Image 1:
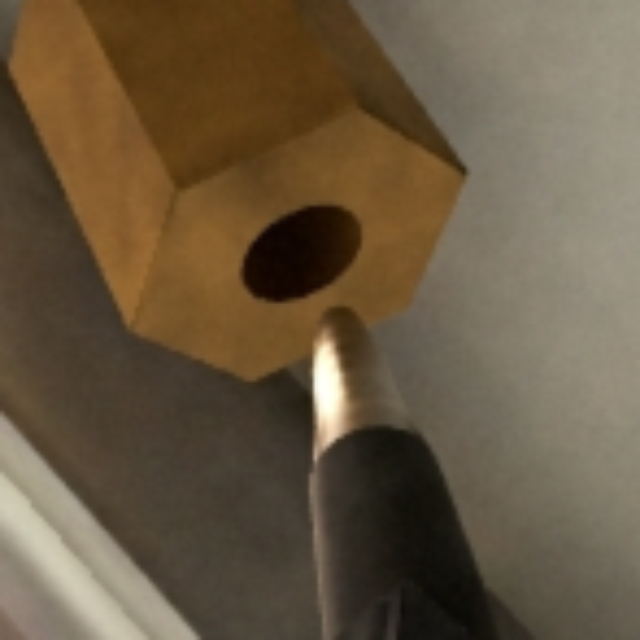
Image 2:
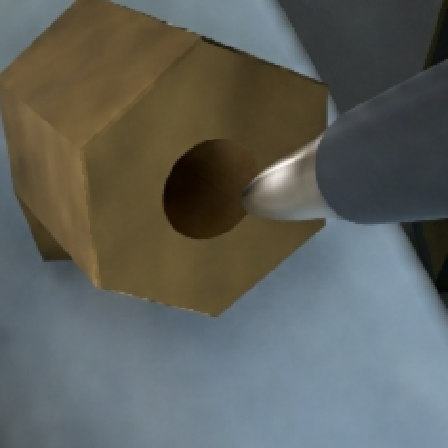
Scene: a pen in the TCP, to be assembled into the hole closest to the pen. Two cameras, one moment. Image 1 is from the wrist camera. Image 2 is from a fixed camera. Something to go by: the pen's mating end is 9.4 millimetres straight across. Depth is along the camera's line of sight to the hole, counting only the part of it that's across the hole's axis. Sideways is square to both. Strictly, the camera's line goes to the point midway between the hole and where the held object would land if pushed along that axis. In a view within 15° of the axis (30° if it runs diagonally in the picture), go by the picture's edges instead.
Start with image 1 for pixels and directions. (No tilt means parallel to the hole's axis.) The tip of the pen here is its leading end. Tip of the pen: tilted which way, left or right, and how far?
9° to the right
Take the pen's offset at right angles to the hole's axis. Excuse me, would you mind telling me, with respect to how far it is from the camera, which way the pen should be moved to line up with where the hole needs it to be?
Farther from the camera
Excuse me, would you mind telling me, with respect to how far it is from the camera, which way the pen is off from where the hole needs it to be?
Too near the camera
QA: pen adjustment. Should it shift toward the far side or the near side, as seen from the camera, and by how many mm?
Far side, 2.1 mm
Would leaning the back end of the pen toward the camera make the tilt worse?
Yes
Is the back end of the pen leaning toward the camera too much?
Yes
